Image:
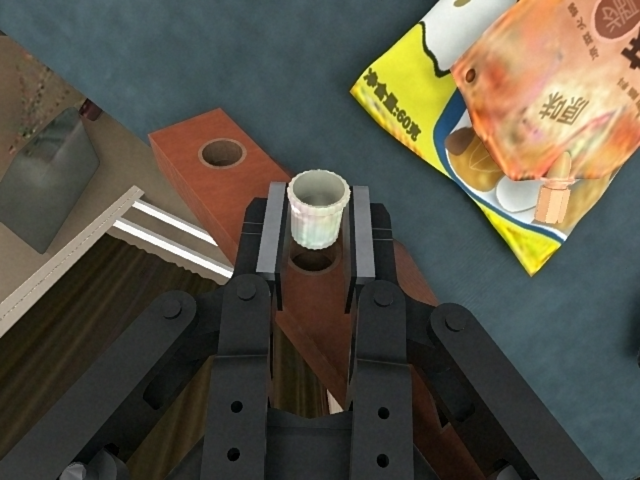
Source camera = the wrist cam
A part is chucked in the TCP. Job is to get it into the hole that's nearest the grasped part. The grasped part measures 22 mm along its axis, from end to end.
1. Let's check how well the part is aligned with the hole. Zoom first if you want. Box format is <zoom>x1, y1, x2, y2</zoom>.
<zoom>230, 160, 400, 330</zoom>
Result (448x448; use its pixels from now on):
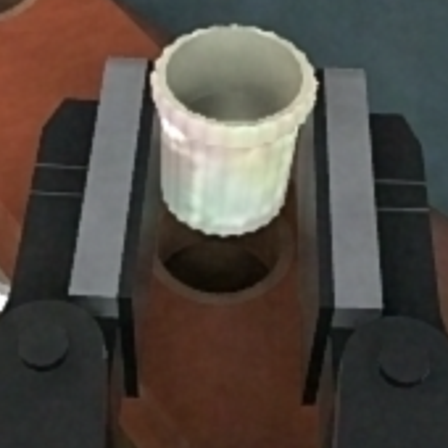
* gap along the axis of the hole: 0.0125 m
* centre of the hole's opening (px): (217, 241)
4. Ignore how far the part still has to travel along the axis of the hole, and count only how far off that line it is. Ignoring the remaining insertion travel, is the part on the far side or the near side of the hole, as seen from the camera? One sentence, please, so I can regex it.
It is on the near side.
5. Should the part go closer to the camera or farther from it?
Farther
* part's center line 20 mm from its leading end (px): (228, 85)
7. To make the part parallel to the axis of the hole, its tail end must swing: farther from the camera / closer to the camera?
closer
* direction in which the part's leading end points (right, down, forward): [-0.04, 0.66, 0.75]
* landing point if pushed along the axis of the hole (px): (219, 251)
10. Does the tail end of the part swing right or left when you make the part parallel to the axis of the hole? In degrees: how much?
0°
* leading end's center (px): (222, 196)
